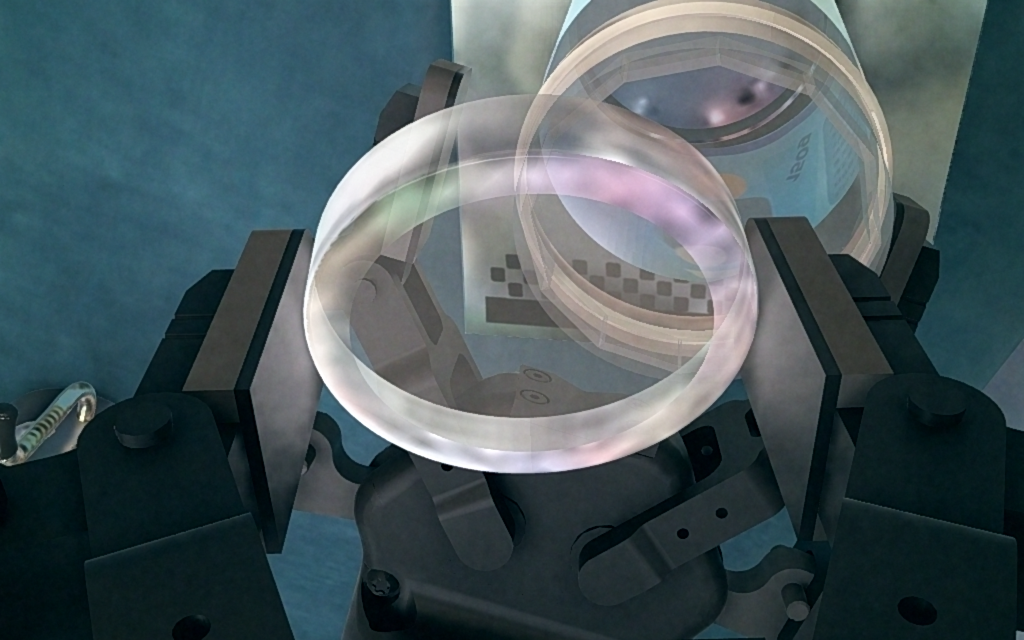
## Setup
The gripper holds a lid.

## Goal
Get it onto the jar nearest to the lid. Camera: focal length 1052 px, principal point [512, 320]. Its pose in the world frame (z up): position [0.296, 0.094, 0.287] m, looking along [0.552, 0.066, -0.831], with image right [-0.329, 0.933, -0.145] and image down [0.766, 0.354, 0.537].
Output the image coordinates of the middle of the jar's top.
[696, 224]
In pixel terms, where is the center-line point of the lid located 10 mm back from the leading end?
[532, 333]
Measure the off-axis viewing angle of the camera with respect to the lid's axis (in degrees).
42.2°
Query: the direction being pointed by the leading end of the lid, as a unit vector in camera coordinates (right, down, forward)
[-0.02, -0.70, 0.71]
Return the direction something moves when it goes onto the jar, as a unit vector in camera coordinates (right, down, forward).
[0.15, -0.54, 0.83]
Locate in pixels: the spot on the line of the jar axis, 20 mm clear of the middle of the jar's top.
[697, 300]
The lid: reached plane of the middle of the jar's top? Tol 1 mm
no
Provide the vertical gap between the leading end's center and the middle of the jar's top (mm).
15.0 mm
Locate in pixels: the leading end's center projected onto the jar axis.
[697, 279]
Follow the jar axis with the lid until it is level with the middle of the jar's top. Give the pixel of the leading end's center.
[543, 225]
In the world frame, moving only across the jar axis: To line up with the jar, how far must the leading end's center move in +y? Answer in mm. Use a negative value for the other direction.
19.6
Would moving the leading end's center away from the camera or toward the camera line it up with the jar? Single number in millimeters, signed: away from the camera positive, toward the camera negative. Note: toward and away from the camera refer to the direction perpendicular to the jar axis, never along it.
-3.0
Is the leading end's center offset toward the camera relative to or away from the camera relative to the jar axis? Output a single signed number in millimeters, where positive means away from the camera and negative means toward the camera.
3.0
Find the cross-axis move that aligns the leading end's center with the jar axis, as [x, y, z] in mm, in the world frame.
[-8.7, 19.6, 0.0]
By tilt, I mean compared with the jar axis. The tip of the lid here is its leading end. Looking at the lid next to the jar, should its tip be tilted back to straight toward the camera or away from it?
Its tip should be tilted back away from the camera.
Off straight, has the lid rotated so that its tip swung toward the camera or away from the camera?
Toward the camera
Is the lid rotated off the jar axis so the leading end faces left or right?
left
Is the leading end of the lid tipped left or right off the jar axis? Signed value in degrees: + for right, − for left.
-10.2
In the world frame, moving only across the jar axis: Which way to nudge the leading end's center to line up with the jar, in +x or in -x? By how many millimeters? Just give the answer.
-x, 8.7 mm
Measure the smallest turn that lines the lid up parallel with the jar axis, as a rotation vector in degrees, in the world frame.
[13, -8, 0]
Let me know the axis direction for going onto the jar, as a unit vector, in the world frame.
[0.00, 0.00, -1.00]
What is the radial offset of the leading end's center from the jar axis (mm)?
21.4 mm
